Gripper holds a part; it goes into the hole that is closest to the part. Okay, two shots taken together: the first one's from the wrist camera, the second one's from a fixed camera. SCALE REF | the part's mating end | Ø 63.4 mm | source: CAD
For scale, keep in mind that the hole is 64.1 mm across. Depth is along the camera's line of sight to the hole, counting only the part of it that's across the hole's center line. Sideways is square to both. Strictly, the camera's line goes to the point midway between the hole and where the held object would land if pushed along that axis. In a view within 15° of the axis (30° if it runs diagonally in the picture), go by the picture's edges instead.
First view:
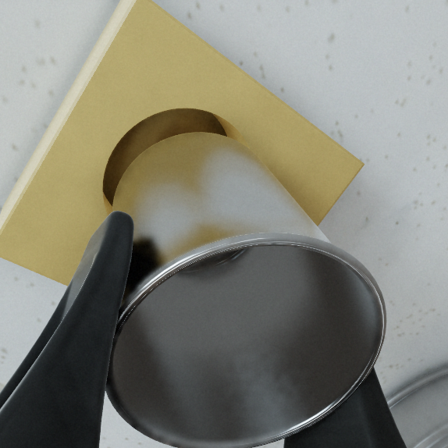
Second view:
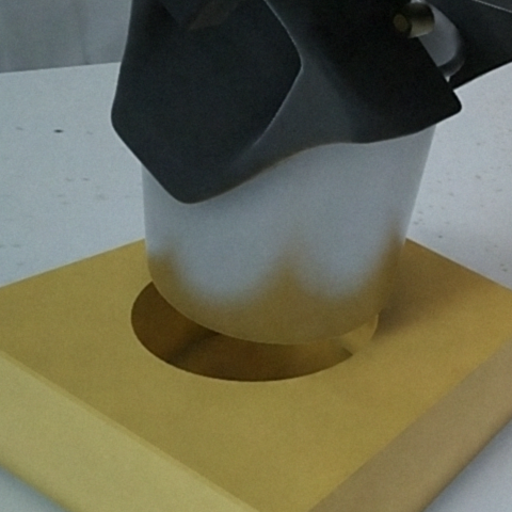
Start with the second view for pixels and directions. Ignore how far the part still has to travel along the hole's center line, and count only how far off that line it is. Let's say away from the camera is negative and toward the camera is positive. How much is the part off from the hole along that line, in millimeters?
-0.8 mm
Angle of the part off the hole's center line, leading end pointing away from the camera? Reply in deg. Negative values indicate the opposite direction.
+5.9
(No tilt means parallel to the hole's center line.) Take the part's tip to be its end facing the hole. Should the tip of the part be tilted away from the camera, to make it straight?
No
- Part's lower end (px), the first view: (193, 206)
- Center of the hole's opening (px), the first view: (182, 188)
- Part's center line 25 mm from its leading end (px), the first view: (205, 240)
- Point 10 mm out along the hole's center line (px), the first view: (187, 196)
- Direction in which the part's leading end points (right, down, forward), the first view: [-0.15, -0.49, 0.86]
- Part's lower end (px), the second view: (278, 274)
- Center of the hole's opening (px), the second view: (263, 309)
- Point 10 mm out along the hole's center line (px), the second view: (262, 281)
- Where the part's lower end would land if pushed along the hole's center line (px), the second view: (278, 307)
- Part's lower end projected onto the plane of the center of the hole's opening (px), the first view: (185, 196)
